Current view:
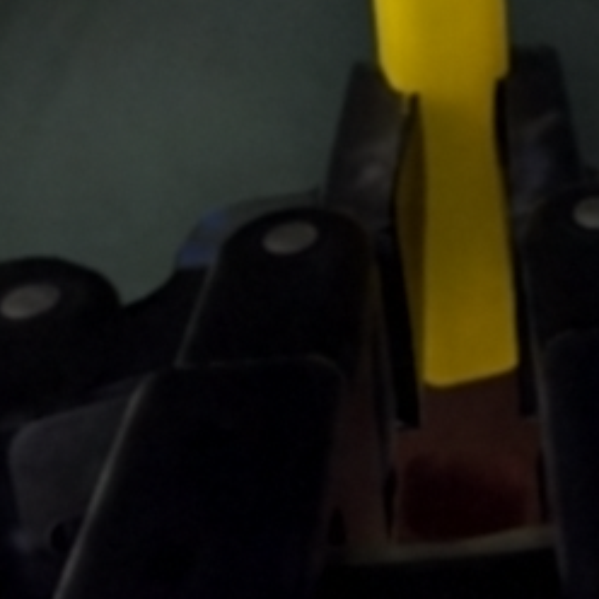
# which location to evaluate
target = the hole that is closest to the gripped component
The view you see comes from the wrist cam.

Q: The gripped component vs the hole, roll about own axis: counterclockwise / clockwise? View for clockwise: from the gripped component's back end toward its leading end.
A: Counterclockwise
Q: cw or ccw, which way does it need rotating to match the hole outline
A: cw
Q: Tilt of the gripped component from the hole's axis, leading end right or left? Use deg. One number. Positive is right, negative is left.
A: 5.8
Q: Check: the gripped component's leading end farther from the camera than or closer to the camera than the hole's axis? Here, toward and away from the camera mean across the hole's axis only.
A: Farther
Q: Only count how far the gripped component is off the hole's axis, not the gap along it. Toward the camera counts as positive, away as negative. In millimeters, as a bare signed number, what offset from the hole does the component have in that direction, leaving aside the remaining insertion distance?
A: -5.3
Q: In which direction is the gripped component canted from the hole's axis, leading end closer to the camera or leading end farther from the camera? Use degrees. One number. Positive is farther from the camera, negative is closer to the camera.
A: 1.8
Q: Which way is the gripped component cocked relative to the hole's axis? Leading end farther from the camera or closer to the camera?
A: Farther
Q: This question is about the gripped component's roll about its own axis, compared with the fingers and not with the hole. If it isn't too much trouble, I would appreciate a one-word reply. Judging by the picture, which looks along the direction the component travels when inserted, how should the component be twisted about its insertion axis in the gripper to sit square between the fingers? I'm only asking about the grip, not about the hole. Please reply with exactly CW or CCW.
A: CW
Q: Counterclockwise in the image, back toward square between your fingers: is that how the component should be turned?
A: No
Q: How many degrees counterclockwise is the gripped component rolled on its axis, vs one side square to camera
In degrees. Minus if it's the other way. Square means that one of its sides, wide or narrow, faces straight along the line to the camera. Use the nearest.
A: 10.7
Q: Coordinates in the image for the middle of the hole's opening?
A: (466, 492)
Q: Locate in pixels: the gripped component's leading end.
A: (464, 357)
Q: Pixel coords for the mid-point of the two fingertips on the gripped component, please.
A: (458, 132)
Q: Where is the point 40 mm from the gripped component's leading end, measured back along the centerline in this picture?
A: (439, 20)
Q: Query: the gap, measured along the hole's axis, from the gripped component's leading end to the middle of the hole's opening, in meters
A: 0.0131 m
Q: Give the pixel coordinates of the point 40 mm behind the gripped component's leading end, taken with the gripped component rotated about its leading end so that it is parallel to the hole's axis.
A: (479, 16)
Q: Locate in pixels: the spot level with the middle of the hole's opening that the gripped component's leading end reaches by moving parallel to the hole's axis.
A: (460, 461)
